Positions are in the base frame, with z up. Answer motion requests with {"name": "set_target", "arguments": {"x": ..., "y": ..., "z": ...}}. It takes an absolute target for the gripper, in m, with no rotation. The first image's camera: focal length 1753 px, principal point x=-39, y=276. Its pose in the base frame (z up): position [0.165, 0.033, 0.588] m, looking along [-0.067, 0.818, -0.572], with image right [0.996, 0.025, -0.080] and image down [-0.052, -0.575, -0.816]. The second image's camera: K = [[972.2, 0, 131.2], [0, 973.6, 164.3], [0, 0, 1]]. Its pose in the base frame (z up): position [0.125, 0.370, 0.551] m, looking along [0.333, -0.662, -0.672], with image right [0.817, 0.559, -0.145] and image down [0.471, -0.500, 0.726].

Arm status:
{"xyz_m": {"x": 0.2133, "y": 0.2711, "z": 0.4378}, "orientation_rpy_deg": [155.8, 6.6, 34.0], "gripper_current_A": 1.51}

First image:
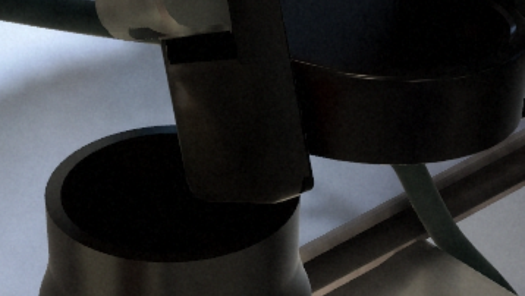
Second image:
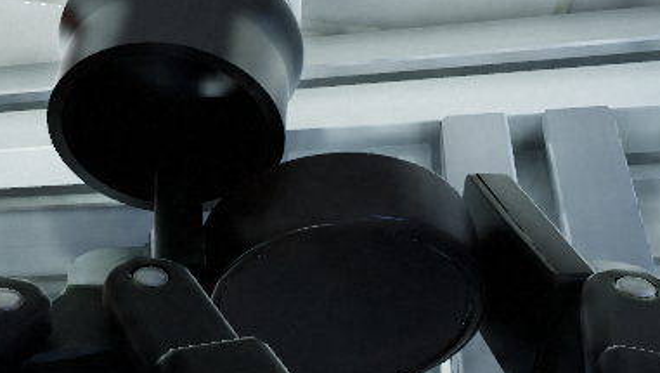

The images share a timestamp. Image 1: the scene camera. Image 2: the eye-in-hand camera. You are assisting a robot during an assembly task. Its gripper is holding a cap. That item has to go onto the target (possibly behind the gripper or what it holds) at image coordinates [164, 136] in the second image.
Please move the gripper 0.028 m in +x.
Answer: {"name": "set_target", "arguments": {"x": 0.2413, "y": 0.2711, "z": 0.4378}}

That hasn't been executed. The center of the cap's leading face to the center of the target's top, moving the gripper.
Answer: {"name": "set_target", "arguments": {"x": 0.1815, "y": 0.2644, "z": 0.4282}}

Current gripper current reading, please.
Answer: 1.51 A
